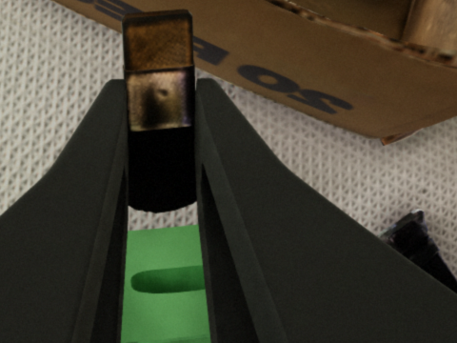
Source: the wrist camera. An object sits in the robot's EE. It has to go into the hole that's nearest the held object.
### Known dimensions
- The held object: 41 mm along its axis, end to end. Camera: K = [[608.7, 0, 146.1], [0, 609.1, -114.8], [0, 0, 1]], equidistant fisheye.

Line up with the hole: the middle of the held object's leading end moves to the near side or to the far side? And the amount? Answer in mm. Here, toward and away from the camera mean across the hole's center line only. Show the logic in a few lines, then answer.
Leading end at (164, 207), hole at (182, 279)
Gap along the axis ≈ 25.8 mm
Pushed straight in, it lands at (165, 296)
Its miss has a component of 17.0 px to the near side
Scale that way ≈ 3.05 px/mm
Offset = 17.0 / 3.05 = 5.6 mm
Answer: Far side, 5.6 mm
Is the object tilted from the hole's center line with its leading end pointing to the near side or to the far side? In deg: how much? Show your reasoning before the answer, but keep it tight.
If it were straight, the object would be seen about 52° from end-on
It's seen about 52° from end-on
Its rear end leans 52 - 52 = 0°
Answer: 0°
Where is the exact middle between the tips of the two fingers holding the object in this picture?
(161, 104)
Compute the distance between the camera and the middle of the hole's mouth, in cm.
14.4 cm
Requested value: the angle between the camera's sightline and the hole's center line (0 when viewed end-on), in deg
45°
